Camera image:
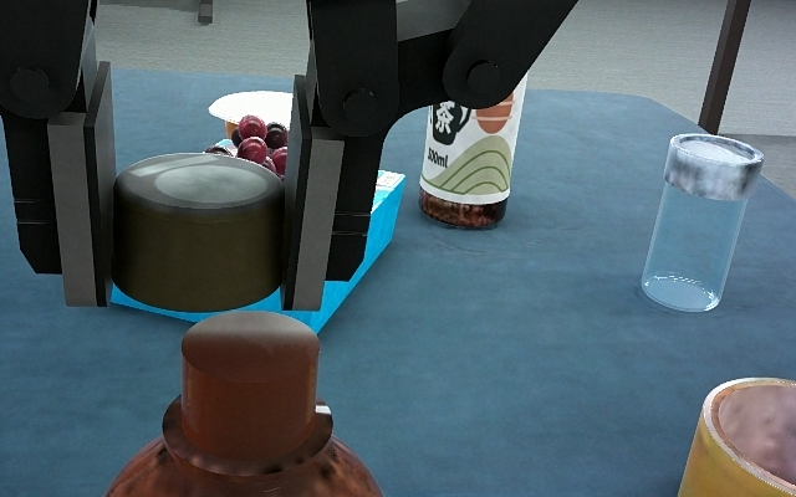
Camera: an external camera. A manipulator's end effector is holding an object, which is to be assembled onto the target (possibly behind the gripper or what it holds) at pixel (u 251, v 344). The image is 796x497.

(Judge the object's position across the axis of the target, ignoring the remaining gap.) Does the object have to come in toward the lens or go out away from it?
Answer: in
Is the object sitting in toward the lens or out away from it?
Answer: out
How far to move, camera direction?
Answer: 7 mm toward the camera.
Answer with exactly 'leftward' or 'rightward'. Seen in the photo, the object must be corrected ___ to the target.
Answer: rightward
